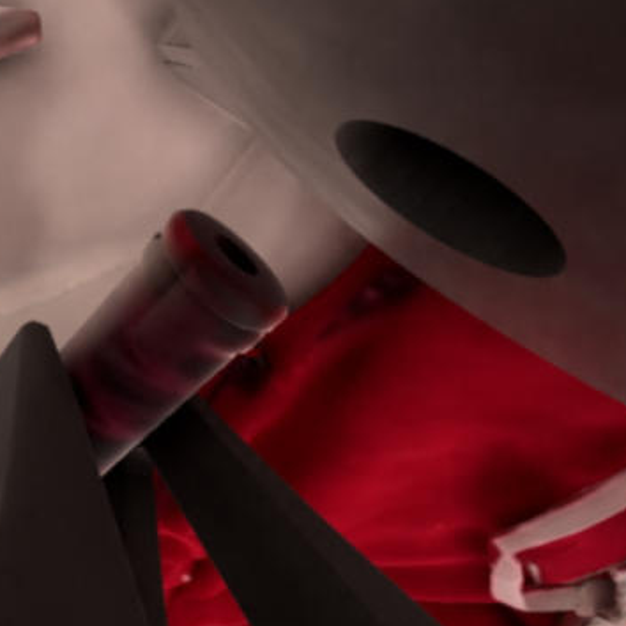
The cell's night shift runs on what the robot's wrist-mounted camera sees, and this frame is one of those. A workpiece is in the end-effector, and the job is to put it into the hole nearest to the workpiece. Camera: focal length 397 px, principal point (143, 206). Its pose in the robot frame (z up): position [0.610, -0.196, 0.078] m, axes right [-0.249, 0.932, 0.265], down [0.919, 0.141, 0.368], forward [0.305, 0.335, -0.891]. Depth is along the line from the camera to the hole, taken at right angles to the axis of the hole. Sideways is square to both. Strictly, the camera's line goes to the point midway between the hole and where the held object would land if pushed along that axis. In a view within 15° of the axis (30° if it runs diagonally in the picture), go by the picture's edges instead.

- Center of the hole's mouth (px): (428, 197)
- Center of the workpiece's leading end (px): (235, 253)
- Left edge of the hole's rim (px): (335, 130)
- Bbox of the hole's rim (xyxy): [335, 120, 566, 277]
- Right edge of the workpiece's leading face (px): (292, 310)
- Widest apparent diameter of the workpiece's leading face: 153 px
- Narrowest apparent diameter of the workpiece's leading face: 41 px
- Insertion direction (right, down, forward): [0.67, -0.73, -0.10]
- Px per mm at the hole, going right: 12.1
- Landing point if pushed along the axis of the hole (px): (333, 152)
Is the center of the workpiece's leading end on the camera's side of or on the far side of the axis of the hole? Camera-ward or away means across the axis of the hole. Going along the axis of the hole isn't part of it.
Far side
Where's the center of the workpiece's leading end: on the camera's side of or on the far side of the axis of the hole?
Far side
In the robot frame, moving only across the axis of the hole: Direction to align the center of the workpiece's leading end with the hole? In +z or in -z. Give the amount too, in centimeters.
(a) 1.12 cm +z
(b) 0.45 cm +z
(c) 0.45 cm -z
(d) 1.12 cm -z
a
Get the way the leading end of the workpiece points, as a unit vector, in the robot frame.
[-0.92, 0.34, 0.18]
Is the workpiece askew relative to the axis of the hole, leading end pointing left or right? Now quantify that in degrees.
2° right
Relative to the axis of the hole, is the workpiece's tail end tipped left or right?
Left
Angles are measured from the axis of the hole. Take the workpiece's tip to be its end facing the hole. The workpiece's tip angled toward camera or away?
toward
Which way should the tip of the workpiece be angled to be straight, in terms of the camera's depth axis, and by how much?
Away from the camera, 14°
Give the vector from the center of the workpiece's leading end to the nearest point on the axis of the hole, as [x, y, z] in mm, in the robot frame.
[1.1, 1.9, 11.2]
